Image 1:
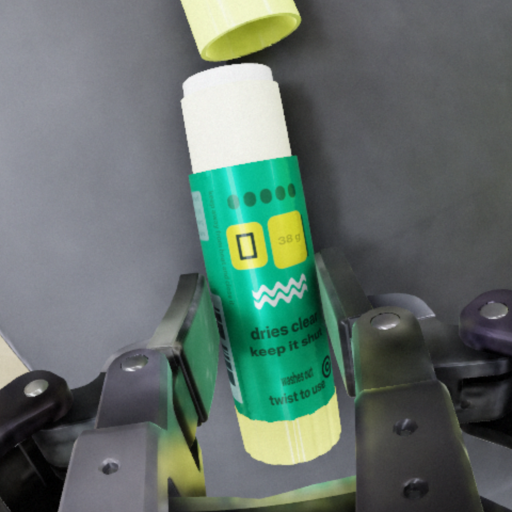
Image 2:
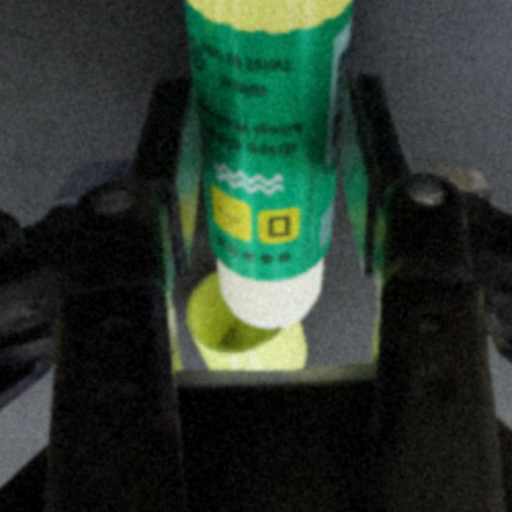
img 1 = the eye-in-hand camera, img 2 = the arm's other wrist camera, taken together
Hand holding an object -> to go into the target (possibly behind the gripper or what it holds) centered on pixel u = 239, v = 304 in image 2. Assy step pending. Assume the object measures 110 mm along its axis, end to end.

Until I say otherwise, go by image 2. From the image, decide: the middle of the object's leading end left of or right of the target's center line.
right

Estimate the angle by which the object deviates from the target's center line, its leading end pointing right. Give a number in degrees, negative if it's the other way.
-9.5

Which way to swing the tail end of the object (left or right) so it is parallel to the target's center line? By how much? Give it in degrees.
left, 9.5 degrees

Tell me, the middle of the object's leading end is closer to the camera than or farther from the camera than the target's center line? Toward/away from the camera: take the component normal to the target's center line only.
closer
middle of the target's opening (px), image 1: x=251, y=38
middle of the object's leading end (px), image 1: x=226, y=76
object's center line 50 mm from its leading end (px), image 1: x=259, y=255
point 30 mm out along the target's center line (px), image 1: x=289, y=136
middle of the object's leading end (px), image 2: x=270, y=290
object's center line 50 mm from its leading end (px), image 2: x=270, y=159
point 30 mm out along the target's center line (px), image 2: x=214, y=239
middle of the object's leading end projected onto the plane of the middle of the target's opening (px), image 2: x=276, y=307
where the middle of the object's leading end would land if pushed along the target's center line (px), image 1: x=216, y=49
